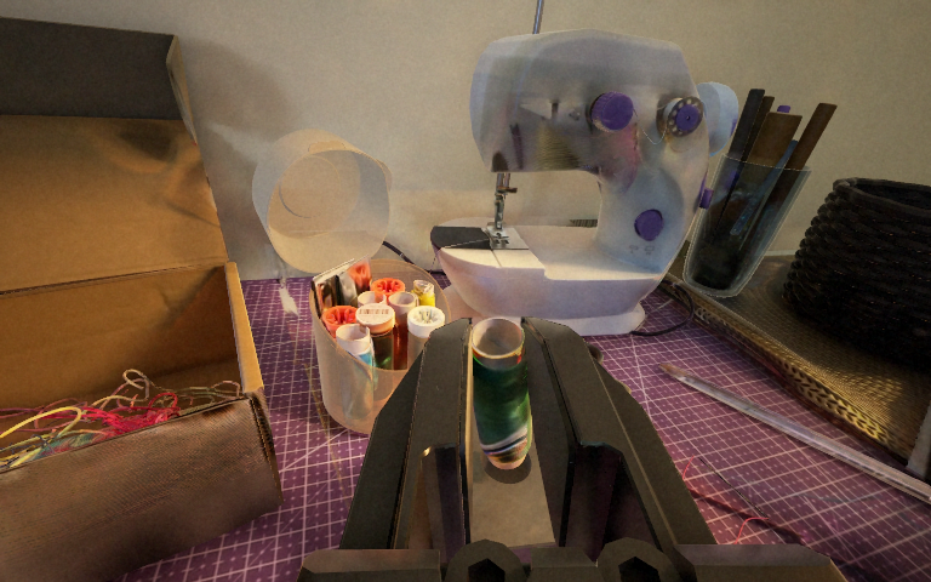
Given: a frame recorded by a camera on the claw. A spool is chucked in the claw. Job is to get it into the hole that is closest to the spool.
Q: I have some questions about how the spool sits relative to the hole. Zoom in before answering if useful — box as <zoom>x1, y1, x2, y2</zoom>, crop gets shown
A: <zoom>410, 230, 730, 550</zoom>
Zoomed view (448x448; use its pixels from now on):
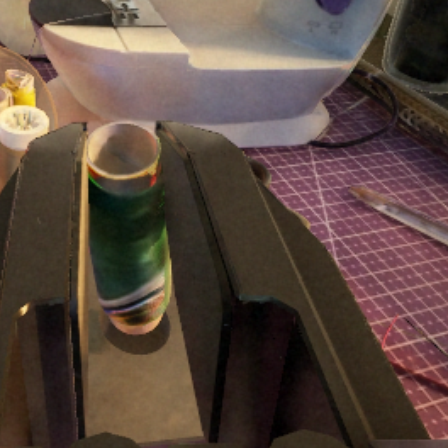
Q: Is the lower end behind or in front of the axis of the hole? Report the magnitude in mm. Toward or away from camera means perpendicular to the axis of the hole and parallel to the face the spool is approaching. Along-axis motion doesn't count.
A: 4.3 mm in front
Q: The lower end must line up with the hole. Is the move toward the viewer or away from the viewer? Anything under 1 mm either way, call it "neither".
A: away
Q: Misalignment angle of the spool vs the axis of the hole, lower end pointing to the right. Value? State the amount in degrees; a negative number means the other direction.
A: 8.0
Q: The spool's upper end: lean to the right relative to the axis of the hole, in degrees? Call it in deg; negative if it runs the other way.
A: -8.0
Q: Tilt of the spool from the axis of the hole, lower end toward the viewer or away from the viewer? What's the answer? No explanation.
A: away
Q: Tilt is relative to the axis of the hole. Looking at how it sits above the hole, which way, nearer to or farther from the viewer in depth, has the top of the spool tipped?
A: Toward the viewer
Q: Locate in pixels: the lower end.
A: (135, 307)
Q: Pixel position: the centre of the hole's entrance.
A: (134, 321)
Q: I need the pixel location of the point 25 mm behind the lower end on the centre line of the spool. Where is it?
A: (130, 248)
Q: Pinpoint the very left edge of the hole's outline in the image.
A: (100, 311)
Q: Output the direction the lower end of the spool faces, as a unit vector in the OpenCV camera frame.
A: [0.11, 0.75, 0.65]
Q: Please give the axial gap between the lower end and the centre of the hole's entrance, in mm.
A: 10.4
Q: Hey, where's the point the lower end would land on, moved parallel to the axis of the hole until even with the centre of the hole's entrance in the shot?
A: (129, 335)
